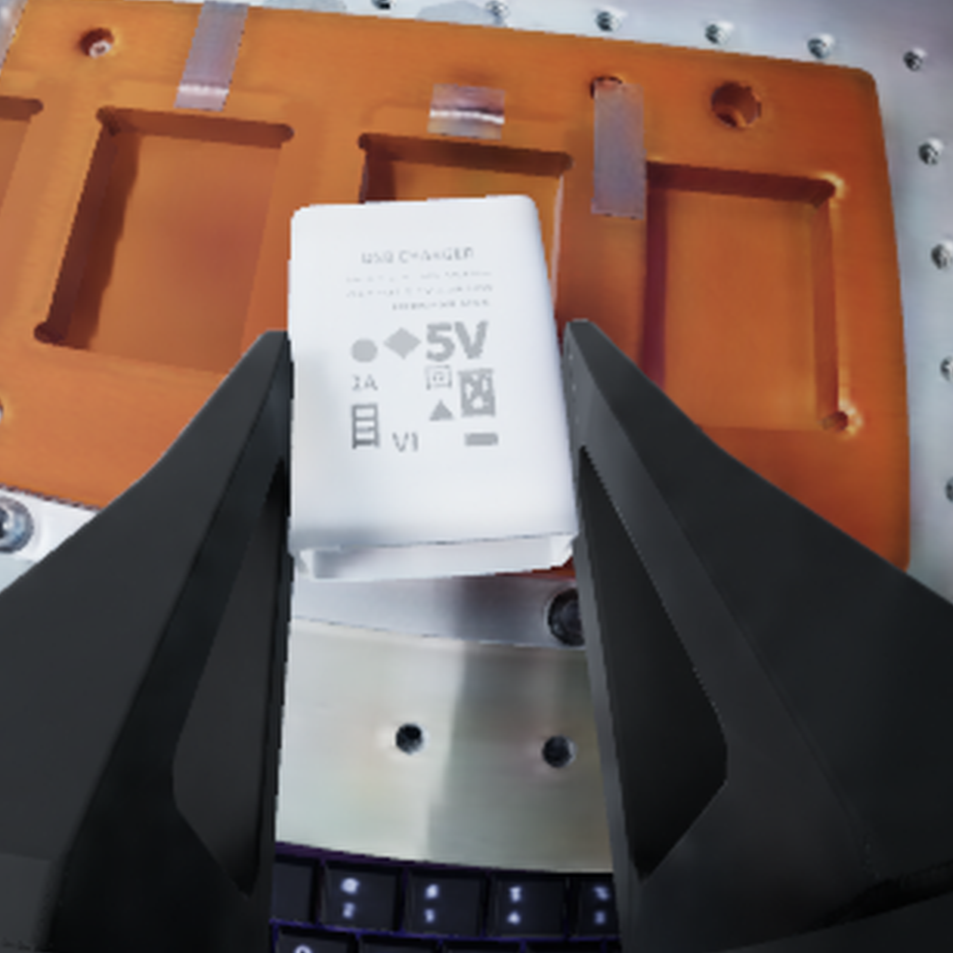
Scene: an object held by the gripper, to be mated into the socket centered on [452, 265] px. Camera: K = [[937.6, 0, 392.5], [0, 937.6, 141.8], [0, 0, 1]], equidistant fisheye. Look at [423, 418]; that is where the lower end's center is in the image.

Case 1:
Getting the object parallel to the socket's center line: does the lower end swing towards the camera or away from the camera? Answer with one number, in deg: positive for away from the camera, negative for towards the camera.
+8
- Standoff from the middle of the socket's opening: 15 mm
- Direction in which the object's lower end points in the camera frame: [0.02, 0.59, 0.81]
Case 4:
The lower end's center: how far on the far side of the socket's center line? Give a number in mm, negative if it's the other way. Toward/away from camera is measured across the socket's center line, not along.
-29
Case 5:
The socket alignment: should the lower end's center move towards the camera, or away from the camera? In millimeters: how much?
Away, 29 mm
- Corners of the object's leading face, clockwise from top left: [307, 281], [521, 270], [555, 567], [310, 581]
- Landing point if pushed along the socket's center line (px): [423, 437]
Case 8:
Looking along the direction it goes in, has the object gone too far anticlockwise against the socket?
Yes
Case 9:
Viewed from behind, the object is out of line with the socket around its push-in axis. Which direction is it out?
Counterclockwise
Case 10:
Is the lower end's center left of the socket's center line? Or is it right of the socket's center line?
Left
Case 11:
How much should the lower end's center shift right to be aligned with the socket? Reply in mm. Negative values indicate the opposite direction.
+3
